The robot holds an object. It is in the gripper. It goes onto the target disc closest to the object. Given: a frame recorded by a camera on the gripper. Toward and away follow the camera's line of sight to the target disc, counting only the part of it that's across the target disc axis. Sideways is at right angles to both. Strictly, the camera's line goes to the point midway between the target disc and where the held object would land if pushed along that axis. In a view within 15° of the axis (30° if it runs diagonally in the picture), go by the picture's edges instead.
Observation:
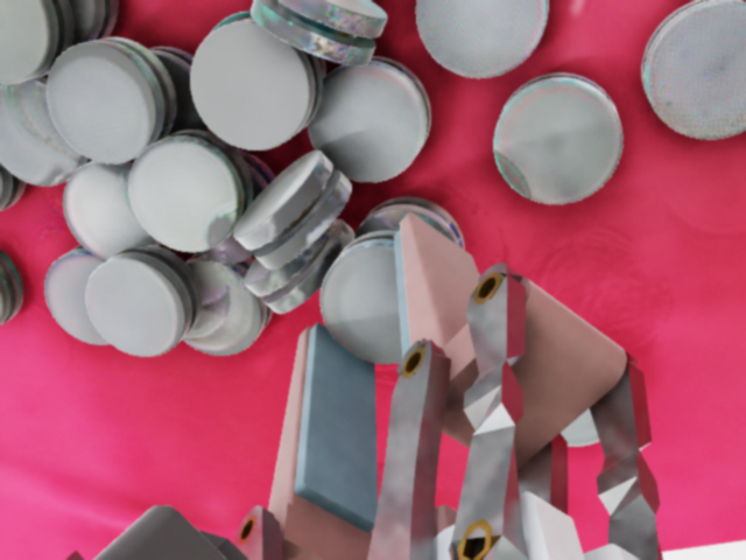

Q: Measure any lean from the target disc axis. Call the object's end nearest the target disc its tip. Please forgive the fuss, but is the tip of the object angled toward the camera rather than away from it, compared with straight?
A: No

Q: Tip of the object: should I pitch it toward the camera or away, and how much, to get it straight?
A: Toward, 3°
